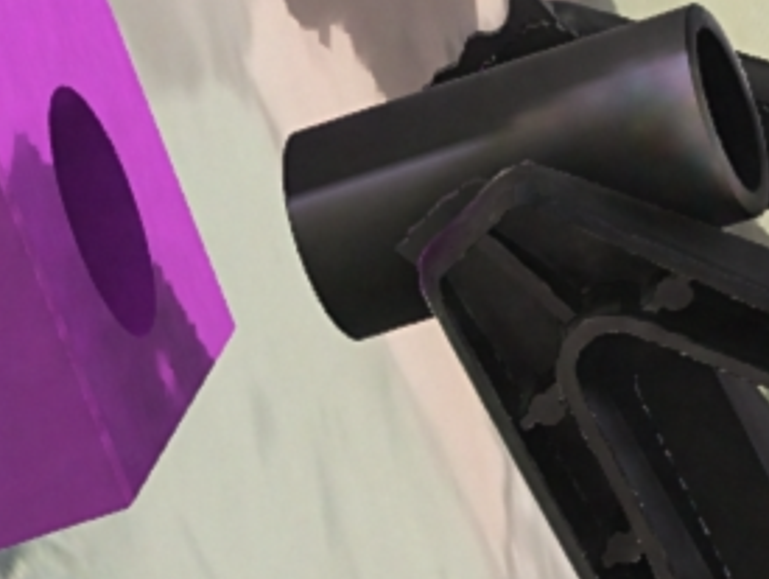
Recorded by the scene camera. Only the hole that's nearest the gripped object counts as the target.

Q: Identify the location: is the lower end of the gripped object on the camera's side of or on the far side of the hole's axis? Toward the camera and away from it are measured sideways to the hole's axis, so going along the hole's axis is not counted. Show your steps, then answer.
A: Leading end at x=324, y=236, hole at x=102, y=211
Gap along the axis ≈ 17.7 mm
Pushed straight in, it lands at x=127, y=302
Its miss has a component of 5.4 px towards the camera
Scale that way ≈ 3.23 px/mm
Offset = 5.4 / 3.23 = 1.7 mm
Final answer: camera's side
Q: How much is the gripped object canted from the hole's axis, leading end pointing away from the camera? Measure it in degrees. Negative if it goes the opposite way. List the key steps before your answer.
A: If it were straight, the gripped object would be seen about 76° from end-on
It's seen about 73° from end-on
Its back end leans 76 - 73 = 3° towards the camera, so its leading end points away from the camera
Final answer: +3
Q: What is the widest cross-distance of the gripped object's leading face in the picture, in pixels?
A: 219 px
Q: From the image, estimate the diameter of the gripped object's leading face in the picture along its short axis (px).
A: 63 px
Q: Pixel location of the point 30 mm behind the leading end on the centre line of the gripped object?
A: x=665, y=129
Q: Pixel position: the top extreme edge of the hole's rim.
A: x=60, y=85
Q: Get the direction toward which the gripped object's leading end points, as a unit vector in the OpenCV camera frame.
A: [-0.90, 0.29, 0.33]
